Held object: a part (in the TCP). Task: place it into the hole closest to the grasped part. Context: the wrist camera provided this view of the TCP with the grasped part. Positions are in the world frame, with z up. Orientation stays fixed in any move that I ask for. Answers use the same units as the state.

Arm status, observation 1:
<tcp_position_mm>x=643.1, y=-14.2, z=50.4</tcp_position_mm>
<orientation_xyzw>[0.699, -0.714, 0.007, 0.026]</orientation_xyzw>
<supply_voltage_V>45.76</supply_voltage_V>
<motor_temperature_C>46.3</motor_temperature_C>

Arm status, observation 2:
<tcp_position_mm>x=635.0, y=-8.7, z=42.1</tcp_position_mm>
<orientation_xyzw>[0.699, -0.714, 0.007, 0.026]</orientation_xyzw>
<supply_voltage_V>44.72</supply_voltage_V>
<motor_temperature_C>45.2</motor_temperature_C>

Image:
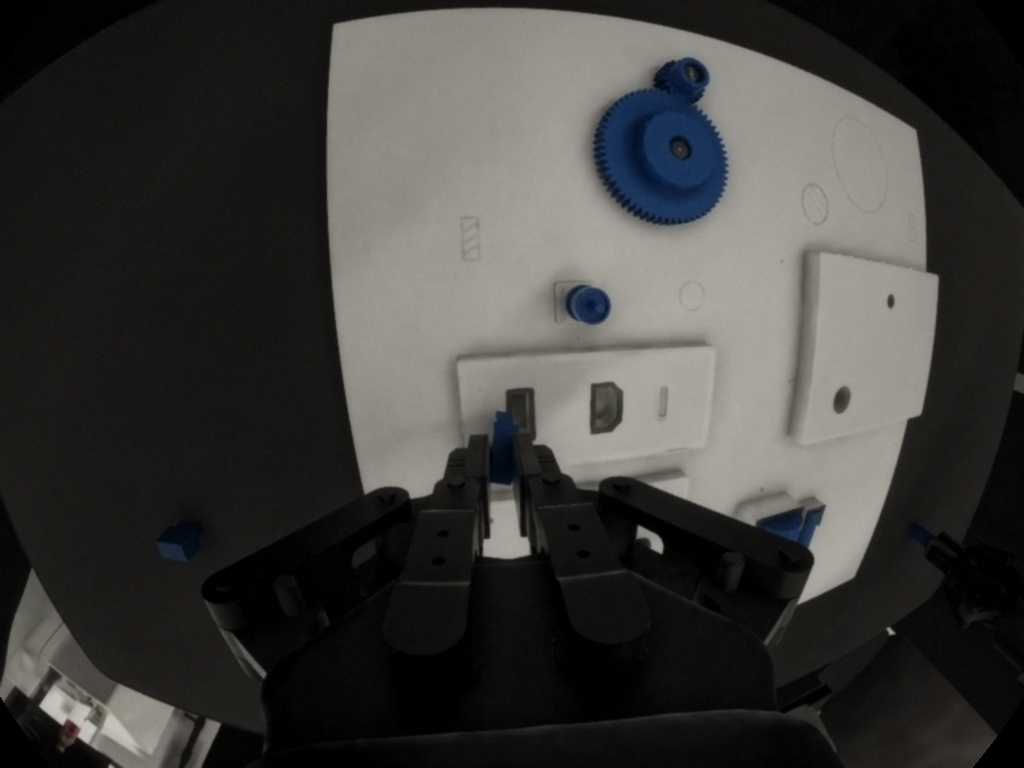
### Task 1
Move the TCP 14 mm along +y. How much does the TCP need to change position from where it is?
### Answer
x=0.0, y=14.0, z=0.0

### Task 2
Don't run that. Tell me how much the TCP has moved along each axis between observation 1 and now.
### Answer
x=-8.1, y=5.5, z=-8.3
